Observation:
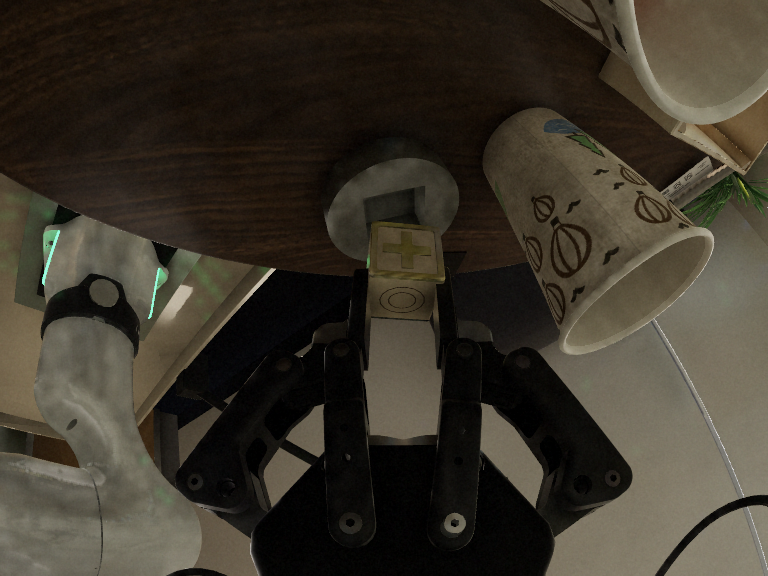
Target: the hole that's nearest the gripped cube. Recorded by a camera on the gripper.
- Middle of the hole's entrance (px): [395, 216]
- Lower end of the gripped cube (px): [401, 247]
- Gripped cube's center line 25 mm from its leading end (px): [401, 292]
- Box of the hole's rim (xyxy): [362, 185, 425, 245]
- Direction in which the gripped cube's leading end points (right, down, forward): [0.01, -0.81, 0.58]
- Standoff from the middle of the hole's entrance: 31 mm
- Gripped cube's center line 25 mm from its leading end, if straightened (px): [418, 290]
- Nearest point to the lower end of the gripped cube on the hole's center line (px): [413, 259]
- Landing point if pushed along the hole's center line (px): [383, 203]
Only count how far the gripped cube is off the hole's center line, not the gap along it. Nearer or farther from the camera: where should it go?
farther
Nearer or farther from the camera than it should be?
nearer
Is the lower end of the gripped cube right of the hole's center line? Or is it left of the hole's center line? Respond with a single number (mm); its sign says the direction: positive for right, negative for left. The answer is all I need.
-3
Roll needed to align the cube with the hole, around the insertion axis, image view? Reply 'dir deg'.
ccw 9
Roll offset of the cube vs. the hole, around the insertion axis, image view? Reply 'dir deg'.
cw 9
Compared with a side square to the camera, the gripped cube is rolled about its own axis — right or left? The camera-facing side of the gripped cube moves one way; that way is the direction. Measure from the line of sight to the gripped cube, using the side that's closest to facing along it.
Right
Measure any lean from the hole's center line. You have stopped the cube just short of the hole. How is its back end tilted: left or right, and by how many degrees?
Left, 15°
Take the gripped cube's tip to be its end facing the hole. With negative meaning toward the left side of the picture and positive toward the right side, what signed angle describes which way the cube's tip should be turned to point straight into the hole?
-15°
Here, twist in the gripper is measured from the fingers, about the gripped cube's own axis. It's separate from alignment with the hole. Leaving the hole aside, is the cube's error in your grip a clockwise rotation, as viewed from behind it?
Yes
